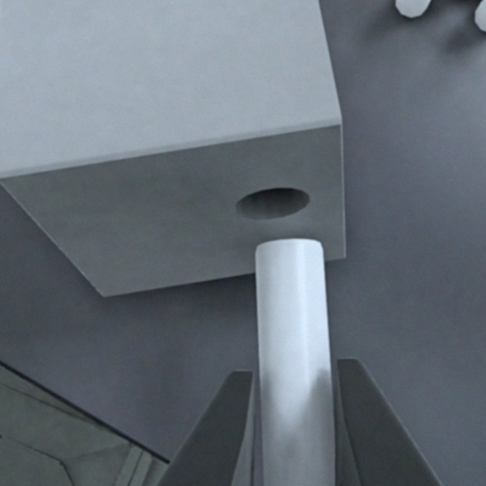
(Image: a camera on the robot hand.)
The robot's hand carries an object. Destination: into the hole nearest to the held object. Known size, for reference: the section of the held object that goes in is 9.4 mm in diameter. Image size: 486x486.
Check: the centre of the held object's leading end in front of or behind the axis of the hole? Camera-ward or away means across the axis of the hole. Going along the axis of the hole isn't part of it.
Behind

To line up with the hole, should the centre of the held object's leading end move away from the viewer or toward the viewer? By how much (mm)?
Toward, 9.3 mm

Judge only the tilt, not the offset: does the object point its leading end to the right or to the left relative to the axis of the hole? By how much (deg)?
Right, 5.6 deg

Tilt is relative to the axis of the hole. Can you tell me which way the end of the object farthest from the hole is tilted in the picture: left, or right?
Left

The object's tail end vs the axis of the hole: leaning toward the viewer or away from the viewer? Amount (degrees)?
Away, 9.4 deg

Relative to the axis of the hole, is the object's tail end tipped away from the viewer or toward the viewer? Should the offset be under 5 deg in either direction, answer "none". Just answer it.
Away

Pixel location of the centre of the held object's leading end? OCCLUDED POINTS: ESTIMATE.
[289, 245]

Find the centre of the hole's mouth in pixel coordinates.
[272, 204]

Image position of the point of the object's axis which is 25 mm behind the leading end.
[298, 435]

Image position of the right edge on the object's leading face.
[322, 243]

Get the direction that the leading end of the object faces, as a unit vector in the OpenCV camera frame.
[-0.05, -0.94, 0.35]

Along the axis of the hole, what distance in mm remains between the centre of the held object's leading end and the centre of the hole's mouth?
2.6 mm

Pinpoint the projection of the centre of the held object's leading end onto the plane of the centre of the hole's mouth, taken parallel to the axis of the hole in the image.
[286, 228]
